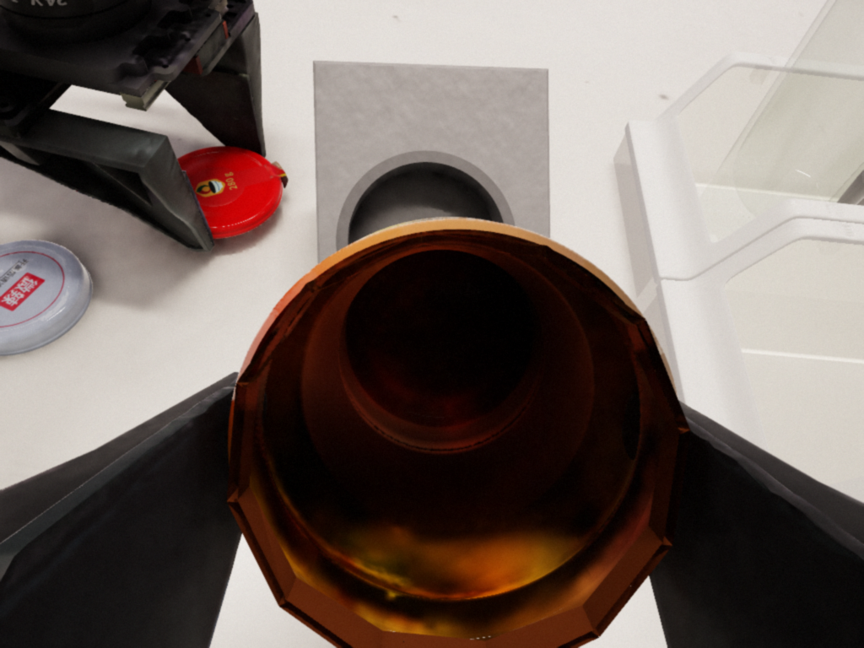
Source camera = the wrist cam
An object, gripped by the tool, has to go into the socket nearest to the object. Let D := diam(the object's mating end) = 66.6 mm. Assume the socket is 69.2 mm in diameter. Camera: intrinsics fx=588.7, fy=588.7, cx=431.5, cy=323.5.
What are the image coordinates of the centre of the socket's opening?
x=428, y=242
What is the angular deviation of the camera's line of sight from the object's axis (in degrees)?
7.2 degrees
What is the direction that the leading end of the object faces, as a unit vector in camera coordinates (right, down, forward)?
[-0.01, -0.11, 0.99]
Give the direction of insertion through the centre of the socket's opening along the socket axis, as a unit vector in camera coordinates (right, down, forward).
[-0.13, -0.03, 0.99]
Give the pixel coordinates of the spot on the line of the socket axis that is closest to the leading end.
x=443, y=229
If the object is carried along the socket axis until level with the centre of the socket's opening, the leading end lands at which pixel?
x=425, y=329
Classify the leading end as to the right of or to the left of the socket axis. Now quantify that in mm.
left, 1 mm
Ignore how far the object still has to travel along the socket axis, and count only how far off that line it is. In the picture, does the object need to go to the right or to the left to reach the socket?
It needs to go to the right.
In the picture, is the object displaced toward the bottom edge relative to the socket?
Yes
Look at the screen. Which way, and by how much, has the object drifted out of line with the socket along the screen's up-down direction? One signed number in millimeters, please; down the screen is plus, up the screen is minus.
+38 mm
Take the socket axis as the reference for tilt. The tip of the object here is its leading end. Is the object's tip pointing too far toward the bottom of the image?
No
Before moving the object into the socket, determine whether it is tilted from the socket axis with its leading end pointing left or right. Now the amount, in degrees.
right, 7.1 degrees
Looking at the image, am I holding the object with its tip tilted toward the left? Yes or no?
No
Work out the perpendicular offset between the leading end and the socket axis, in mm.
38 mm
